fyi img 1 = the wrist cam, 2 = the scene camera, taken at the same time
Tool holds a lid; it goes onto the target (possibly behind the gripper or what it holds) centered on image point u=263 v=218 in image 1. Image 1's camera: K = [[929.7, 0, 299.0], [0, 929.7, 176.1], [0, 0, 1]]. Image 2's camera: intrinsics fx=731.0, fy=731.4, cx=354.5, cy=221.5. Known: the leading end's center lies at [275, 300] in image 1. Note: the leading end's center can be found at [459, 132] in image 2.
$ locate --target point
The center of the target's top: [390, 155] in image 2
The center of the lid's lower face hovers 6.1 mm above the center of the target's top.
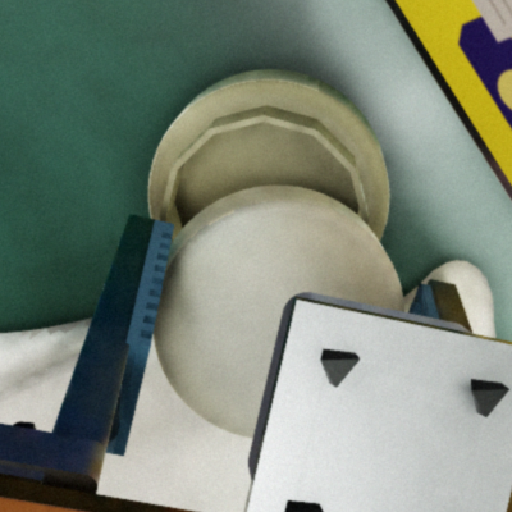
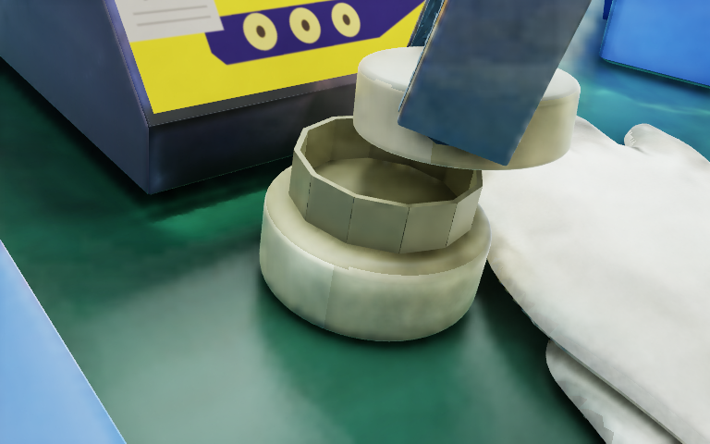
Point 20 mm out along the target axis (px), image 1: [256, 247]
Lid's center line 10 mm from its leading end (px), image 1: [278, 316]
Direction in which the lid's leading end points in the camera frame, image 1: [-0.10, -0.19, 0.98]
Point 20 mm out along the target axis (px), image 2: [405, 77]
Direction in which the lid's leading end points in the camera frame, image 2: [-0.07, 0.90, 0.43]
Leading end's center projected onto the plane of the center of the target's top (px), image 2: [454, 154]
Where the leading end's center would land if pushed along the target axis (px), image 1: [276, 290]

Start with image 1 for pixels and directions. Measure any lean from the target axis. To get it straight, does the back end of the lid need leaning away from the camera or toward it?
Away from the camera

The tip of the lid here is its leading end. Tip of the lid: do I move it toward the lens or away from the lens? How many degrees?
Toward the lens, 5°

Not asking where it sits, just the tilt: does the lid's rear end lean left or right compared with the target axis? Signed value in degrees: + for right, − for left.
+7

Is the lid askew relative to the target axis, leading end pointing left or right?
Left

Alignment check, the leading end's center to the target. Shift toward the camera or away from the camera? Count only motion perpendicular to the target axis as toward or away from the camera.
Toward

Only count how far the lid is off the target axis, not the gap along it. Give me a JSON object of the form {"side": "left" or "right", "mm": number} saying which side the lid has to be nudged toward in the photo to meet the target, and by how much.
{"side": "left", "mm": 6.0}

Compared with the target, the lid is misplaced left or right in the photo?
Right
